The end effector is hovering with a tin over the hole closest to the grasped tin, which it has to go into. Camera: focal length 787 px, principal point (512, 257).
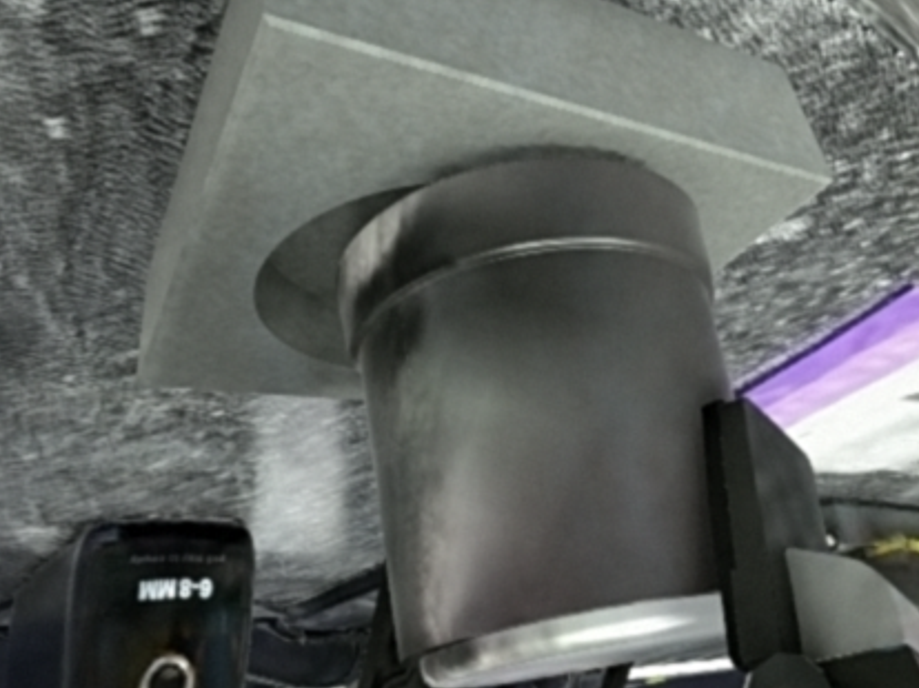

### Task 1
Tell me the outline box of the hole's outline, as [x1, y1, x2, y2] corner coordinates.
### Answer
[253, 181, 619, 372]

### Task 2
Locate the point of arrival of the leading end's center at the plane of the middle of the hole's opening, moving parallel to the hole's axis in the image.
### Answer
(518, 257)

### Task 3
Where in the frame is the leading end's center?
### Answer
(520, 270)

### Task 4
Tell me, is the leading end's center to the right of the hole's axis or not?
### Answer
yes

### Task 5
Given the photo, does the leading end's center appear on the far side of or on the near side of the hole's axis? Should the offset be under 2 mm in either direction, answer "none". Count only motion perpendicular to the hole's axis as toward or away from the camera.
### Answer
near side

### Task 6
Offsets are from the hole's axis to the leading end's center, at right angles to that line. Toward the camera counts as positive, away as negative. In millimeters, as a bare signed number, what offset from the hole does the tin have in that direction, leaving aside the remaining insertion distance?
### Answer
11

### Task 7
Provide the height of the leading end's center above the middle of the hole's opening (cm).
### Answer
0.3

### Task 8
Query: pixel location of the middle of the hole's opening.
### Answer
(442, 294)

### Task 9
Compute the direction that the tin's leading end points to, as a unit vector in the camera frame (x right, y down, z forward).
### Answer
[-0.15, -0.85, 0.51]

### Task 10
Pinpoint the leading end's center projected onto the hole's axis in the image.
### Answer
(443, 307)

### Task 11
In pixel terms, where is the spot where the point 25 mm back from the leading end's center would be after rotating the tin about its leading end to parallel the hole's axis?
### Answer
(540, 382)

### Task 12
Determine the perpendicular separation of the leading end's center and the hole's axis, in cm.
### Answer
2.0
